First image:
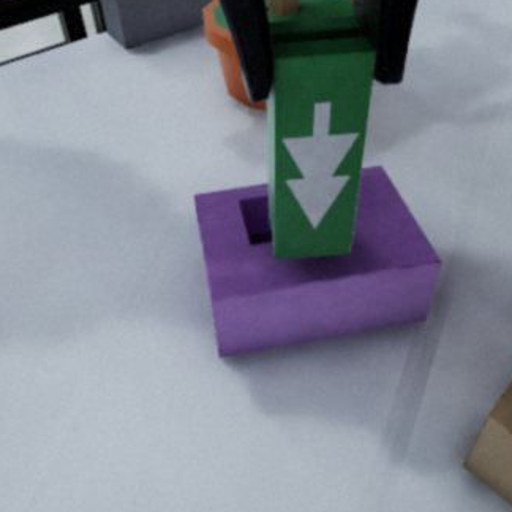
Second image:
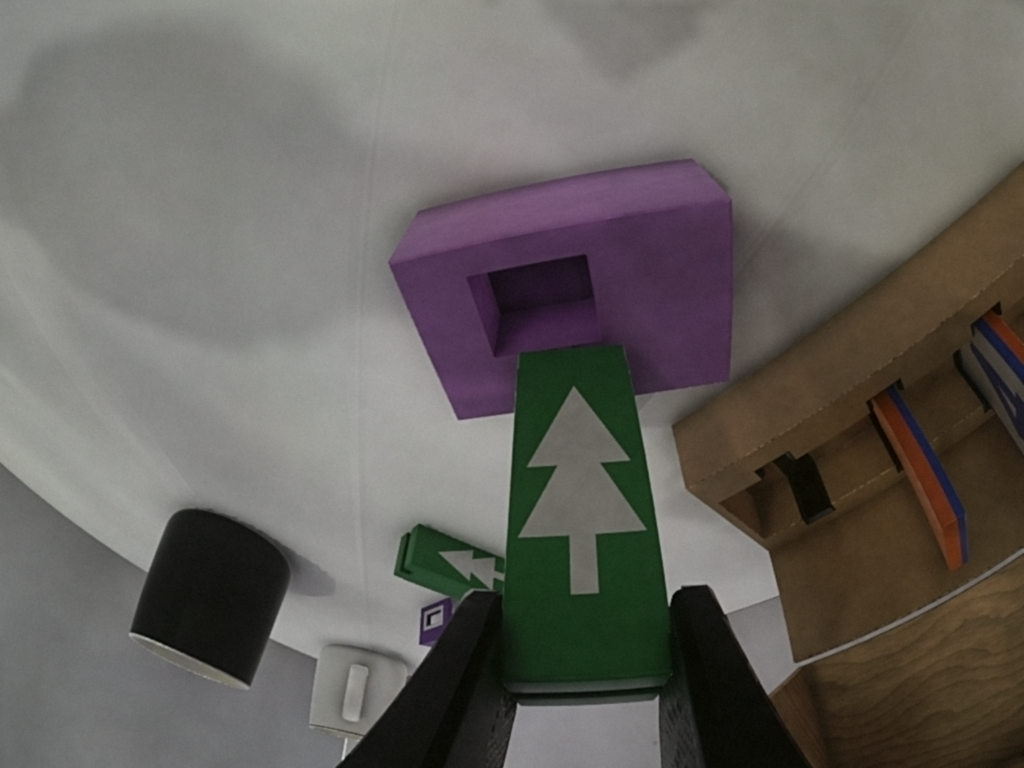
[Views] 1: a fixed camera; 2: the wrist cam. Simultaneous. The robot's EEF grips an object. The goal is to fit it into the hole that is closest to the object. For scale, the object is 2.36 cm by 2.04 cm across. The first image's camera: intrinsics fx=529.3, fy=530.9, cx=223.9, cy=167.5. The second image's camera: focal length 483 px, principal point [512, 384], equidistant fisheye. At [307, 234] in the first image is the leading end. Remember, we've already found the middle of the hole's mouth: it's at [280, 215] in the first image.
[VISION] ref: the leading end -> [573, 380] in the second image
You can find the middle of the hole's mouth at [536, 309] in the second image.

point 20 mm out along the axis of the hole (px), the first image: [279, 172]
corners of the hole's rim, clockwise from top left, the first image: [238, 200], [307, 189], [325, 232], [250, 245]
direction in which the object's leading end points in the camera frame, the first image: [0.06, 0.77, 0.63]
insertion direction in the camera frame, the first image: [0.07, 0.78, 0.63]
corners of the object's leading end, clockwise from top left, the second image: [517, 350], [623, 342], [622, 407], [528, 414]
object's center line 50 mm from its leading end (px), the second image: [584, 579]
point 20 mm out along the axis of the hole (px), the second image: [535, 366]
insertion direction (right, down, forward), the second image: [0.06, -0.67, 0.74]
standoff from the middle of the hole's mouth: 6 mm
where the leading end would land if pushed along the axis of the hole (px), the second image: [572, 363]
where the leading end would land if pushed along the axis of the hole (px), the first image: [307, 248]
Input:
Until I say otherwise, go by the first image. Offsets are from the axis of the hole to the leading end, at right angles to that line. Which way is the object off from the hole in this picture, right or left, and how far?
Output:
Right, 9 mm
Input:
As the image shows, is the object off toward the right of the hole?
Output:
Yes
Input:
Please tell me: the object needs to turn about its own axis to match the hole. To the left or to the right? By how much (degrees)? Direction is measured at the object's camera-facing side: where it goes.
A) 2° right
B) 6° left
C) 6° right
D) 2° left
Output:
C
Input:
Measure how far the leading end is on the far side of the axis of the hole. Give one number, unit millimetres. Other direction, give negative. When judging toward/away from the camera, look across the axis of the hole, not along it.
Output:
-15
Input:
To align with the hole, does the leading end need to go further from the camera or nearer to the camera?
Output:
further
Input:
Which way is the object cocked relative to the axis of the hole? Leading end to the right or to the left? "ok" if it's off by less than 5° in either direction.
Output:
ok
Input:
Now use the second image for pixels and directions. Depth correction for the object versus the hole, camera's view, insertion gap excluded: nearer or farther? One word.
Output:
nearer
